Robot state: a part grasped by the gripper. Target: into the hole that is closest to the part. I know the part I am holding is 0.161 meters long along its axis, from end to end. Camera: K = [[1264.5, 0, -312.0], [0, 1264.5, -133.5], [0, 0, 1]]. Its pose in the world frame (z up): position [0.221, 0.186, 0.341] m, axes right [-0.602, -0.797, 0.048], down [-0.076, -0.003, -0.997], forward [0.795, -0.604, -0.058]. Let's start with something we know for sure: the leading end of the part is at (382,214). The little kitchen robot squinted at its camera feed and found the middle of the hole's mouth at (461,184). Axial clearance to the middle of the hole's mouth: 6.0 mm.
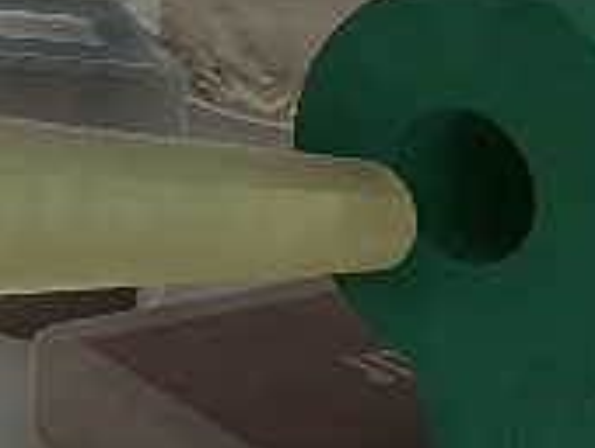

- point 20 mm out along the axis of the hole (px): (246,208)
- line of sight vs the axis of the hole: 37°
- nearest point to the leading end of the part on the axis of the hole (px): (400,191)
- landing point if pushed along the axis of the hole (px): (443,207)
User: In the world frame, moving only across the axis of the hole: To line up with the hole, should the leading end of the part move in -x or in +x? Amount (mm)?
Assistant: -x, 1.1 mm
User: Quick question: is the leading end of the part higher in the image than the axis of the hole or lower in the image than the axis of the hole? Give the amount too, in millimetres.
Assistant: lower, 1.3 mm
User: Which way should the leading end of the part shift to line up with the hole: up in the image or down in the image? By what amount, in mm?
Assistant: up, 1.3 mm
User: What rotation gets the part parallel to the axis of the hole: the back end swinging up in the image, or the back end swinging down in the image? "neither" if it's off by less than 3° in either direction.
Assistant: down
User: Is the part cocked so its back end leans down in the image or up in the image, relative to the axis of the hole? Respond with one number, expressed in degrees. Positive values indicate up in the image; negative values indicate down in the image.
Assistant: 6
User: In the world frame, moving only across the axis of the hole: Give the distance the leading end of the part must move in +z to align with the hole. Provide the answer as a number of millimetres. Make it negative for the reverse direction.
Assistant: 2.0
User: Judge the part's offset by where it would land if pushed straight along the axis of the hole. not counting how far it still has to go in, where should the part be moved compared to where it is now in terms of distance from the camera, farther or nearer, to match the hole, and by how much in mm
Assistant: nearer, 1.9 mm
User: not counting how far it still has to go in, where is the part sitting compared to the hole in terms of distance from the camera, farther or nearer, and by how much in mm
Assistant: farther, 1.9 mm
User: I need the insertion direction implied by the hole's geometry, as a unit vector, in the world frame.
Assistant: [-0.25, -0.97, 0.00]
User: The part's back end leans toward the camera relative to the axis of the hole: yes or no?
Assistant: no
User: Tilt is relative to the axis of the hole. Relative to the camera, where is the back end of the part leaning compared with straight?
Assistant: Away from the camera
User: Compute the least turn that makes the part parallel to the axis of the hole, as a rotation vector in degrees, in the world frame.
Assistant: [-4, 1, 5]
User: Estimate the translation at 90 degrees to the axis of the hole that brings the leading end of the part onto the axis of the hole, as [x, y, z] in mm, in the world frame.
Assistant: [-1.1, 0.3, 2.0]
